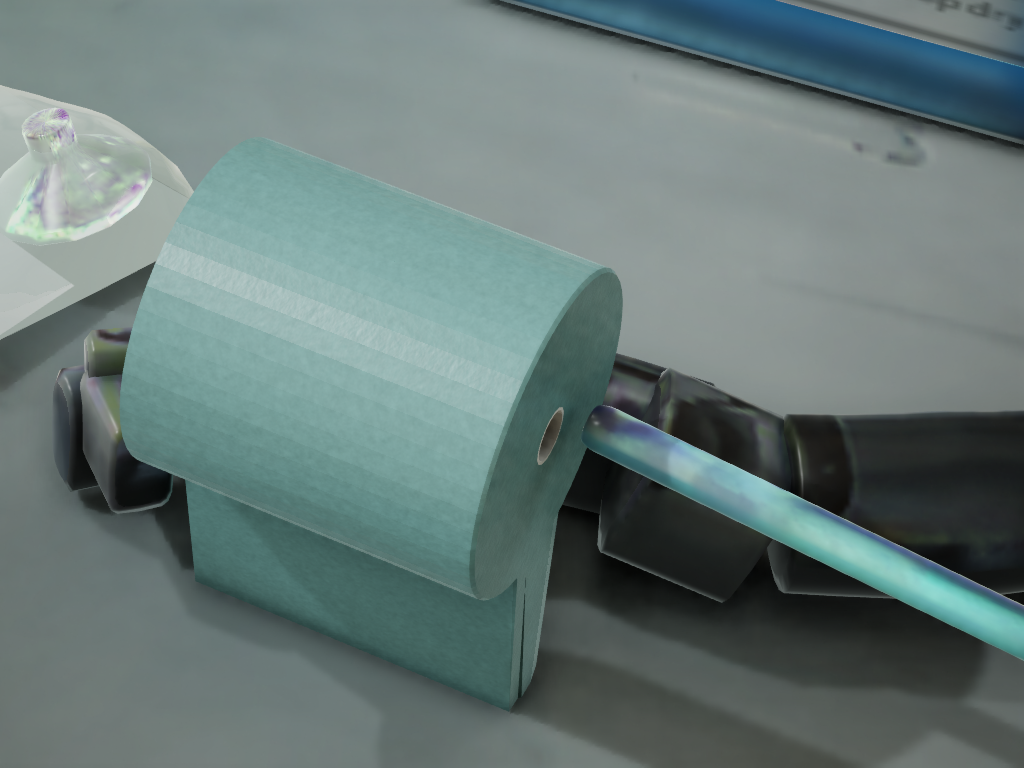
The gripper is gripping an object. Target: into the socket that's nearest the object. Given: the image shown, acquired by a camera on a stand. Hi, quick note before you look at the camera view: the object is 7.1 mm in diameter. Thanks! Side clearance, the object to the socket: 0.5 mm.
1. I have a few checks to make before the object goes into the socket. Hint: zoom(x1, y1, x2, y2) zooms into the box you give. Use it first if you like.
zoom(430, 250, 780, 600)
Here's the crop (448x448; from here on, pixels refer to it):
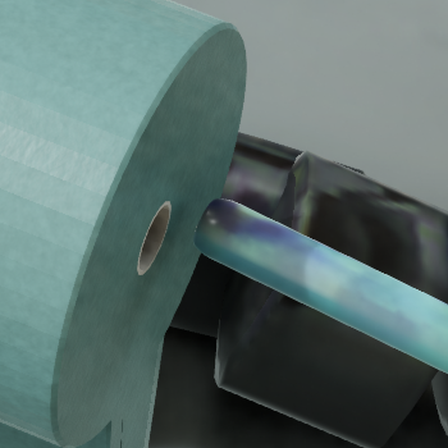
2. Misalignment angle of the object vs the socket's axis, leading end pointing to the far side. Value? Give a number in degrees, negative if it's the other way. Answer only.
-2.1
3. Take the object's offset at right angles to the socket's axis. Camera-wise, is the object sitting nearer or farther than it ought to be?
farther
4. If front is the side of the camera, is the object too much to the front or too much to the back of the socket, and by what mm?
Too much to the back, 6.9 mm.
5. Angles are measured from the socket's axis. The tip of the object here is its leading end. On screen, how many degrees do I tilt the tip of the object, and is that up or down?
4.4°, down
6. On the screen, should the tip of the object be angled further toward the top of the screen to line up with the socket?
No
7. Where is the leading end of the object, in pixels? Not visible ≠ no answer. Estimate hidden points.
x=203, y=220
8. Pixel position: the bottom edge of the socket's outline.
x=141, y=271
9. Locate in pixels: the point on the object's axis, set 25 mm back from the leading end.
x=395, y=314
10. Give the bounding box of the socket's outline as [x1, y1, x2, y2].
[139, 205, 169, 271]
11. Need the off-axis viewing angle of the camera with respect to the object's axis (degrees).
79.4 degrees
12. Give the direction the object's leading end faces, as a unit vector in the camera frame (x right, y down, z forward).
[-0.88, -0.43, 0.21]
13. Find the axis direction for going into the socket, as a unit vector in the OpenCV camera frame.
[-0.90, -0.35, 0.24]
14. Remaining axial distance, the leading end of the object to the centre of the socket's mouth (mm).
3.1 mm
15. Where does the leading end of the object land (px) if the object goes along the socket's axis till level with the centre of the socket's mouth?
x=179, y=211
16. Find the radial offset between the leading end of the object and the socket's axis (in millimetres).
7.9 mm
